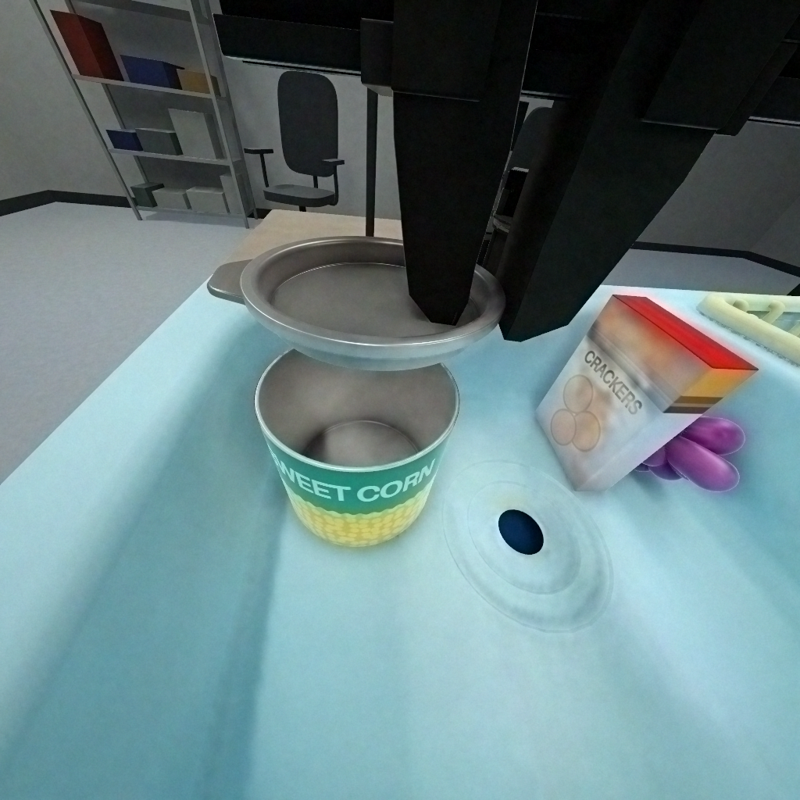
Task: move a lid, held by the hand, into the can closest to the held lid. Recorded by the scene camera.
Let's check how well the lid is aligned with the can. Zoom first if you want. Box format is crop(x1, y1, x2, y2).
crop(170, 150, 530, 510)
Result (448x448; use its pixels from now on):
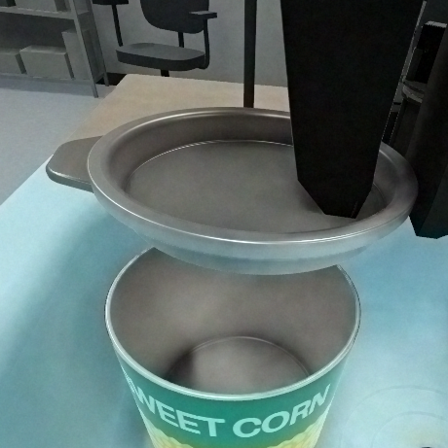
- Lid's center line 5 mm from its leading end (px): (260, 172)
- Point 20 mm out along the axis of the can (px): (239, 216)
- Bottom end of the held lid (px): (259, 195)
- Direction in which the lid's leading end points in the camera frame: [-0.09, 0.70, 0.71]
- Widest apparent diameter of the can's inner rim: 245 px
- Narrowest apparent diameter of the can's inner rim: 167 px
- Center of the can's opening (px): (239, 290)
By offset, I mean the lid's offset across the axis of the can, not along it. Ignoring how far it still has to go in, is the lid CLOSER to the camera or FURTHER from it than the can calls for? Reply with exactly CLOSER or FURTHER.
FURTHER
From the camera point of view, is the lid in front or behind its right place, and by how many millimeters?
Behind, 7.1 mm
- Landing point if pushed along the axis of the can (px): (255, 272)
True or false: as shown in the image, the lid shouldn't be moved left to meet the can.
False
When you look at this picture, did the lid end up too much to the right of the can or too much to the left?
right
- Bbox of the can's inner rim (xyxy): [110, 227, 355, 393]
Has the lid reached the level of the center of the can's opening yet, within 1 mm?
No
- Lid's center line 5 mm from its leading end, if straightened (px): (260, 172)
